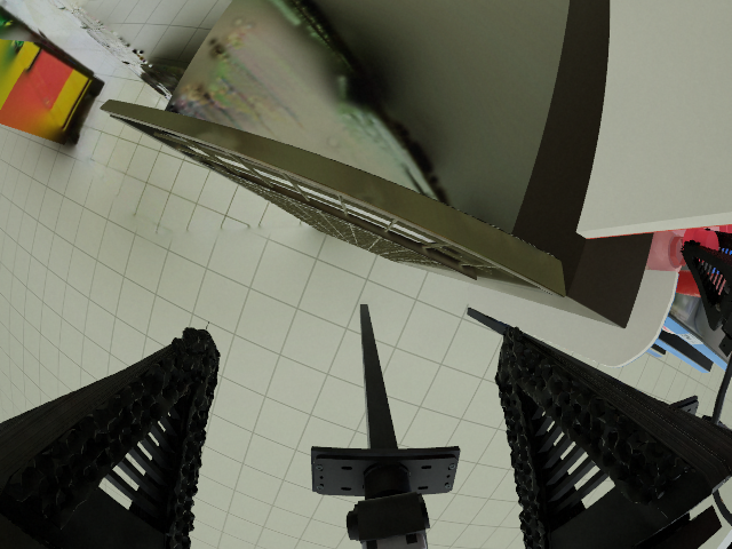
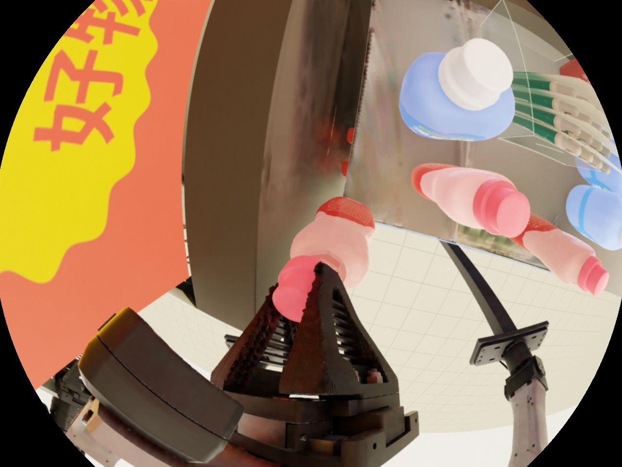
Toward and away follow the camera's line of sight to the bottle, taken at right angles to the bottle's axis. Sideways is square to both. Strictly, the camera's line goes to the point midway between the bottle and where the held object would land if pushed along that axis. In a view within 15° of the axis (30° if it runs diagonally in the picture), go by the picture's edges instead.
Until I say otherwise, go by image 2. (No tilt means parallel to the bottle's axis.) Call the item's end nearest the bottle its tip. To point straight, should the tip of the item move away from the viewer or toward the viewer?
away

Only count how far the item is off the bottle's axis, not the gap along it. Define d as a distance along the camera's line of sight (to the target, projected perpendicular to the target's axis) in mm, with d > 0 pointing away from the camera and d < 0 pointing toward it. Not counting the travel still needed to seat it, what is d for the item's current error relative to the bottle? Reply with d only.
-4

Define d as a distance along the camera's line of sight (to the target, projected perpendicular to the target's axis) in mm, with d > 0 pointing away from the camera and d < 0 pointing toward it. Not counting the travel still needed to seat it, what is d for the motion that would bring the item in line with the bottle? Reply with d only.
4

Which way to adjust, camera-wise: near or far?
Far.

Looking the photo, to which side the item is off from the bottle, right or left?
Left
